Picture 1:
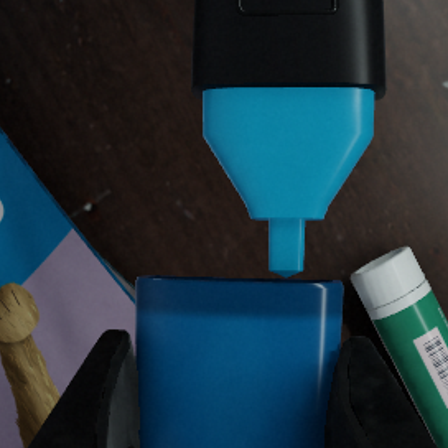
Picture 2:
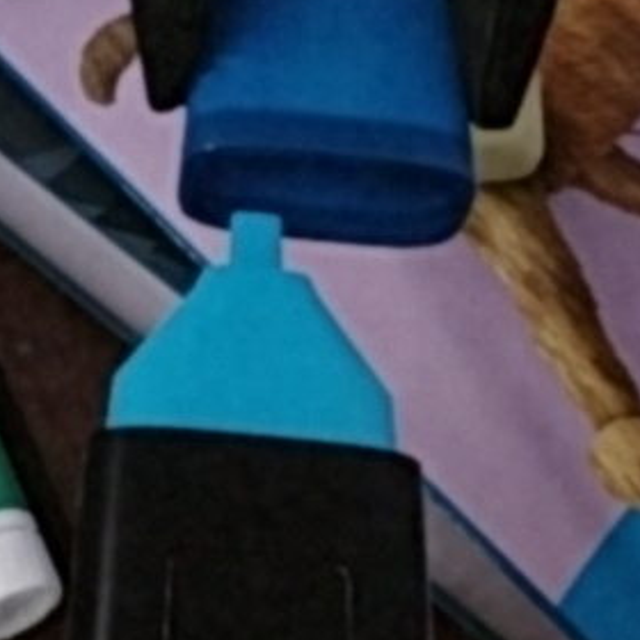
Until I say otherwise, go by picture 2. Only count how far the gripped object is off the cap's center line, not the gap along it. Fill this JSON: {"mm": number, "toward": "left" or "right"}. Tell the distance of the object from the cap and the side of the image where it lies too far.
{"mm": 6.3, "toward": "left"}

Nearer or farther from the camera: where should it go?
nearer

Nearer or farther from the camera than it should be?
farther
